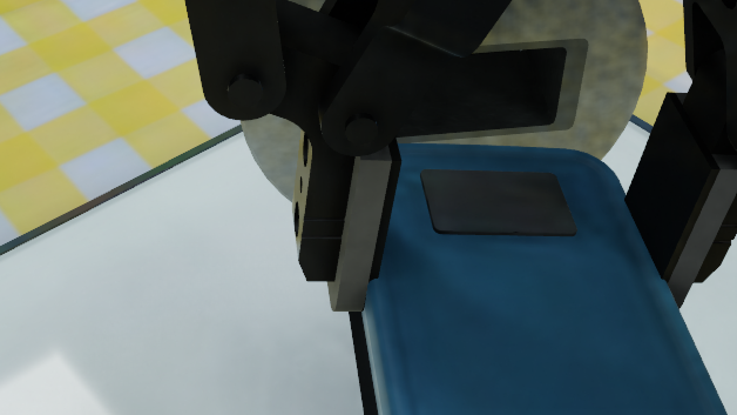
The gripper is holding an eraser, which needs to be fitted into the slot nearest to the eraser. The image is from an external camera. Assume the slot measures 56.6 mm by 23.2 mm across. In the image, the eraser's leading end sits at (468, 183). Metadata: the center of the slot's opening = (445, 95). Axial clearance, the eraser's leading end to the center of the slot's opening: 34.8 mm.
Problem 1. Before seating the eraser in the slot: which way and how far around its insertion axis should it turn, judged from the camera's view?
counterclockwise 8°
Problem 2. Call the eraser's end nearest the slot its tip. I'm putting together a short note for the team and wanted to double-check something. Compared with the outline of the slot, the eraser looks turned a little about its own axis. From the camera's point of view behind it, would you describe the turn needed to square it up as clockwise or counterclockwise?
Counterclockwise
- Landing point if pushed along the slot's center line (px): (440, 85)
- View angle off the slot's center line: 39 degrees
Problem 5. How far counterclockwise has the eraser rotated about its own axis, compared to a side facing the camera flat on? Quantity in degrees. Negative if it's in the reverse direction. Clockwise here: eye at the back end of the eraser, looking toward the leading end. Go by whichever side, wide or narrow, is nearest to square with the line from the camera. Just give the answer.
-24
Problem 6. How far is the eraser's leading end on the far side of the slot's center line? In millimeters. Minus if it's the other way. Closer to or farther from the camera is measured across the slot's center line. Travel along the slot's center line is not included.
-4
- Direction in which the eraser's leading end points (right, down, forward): [-0.12, -0.66, 0.74]
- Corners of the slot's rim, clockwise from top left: (325, 64), (567, 46), (555, 124), (328, 143)
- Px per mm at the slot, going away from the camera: 3.3
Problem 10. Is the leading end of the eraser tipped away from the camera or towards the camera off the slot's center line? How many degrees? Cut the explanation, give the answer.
1 degree away
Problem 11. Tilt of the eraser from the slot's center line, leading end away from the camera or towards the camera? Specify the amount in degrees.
1 degree away
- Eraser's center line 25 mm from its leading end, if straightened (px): (492, 268)
